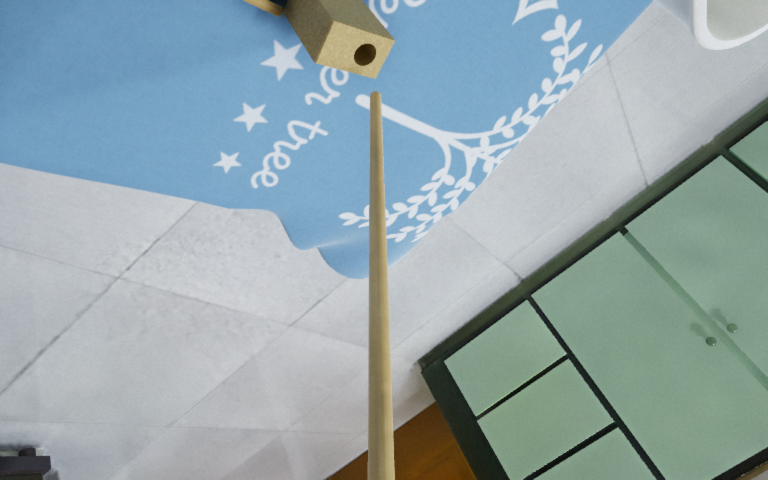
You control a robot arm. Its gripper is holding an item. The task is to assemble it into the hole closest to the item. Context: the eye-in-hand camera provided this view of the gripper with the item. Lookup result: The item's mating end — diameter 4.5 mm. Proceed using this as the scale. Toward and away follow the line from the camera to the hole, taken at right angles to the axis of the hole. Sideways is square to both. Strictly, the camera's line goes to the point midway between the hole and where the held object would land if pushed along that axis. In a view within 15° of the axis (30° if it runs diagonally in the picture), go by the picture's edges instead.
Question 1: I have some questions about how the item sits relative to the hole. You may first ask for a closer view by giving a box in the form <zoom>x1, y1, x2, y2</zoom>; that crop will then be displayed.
<zoom>320, 20, 440, 140</zoom>
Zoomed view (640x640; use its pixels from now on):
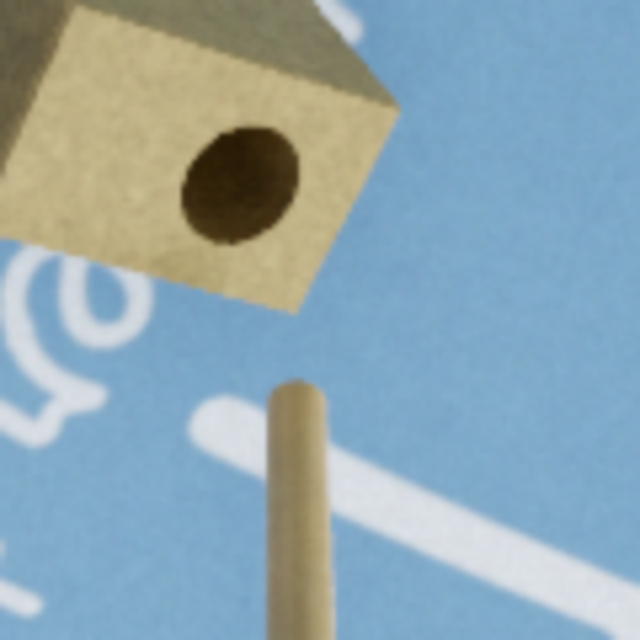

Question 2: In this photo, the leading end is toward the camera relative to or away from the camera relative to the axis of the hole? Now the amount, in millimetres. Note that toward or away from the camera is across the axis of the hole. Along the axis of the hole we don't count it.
away, 6 mm

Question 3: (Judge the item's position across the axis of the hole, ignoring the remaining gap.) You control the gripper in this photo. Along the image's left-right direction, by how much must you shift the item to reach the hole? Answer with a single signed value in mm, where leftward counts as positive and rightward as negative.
-6 mm

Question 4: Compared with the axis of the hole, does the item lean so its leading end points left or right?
right

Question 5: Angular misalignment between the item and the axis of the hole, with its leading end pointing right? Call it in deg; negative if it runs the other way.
19.3

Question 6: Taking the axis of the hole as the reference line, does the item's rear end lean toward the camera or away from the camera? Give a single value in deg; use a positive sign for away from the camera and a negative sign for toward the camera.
-12.6

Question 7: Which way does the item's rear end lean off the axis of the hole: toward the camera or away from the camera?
toward
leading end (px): (296, 400)
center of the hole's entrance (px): (240, 186)
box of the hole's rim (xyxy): [181, 125, 300, 244]
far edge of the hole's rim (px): (270, 228)
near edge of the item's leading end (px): (282, 378)
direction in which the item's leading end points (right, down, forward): [-0.02, -0.78, 0.63]
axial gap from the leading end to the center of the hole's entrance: 14 mm
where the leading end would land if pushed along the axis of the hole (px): (218, 290)
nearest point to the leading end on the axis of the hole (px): (321, 295)
